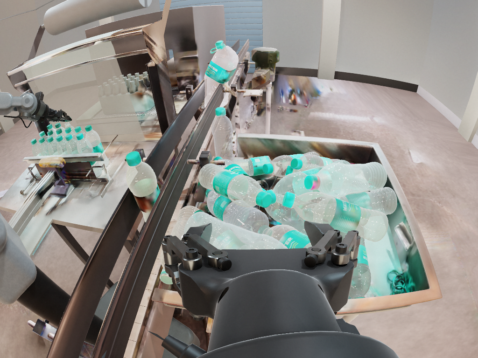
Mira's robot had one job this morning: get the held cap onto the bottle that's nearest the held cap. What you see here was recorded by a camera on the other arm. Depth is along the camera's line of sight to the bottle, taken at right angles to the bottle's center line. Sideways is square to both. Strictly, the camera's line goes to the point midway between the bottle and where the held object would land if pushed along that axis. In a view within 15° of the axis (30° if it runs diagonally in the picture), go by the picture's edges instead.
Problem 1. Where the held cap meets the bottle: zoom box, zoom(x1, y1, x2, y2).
zoom(10, 80, 110, 180)
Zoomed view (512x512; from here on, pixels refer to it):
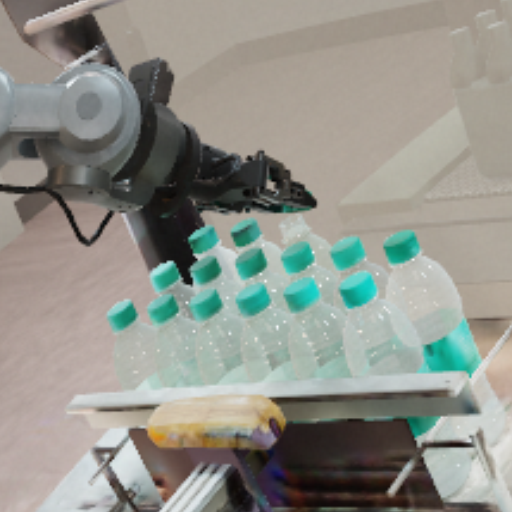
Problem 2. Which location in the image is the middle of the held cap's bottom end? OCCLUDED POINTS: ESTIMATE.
[297, 210]
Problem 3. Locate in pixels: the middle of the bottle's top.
[290, 220]
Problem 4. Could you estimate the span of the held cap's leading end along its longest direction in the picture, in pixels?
30
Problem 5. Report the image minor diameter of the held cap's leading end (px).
4
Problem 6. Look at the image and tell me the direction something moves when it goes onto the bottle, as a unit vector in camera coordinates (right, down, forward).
[0.04, 0.76, 0.65]
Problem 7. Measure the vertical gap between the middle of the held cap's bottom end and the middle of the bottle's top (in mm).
9
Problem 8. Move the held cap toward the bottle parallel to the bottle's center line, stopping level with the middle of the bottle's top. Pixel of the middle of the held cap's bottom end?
[300, 218]
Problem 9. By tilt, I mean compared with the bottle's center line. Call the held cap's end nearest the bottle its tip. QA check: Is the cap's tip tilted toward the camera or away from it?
The tip is tilted 24° toward the camera.
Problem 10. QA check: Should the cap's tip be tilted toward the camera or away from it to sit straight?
The tip should be tilted 24° away from the camera.
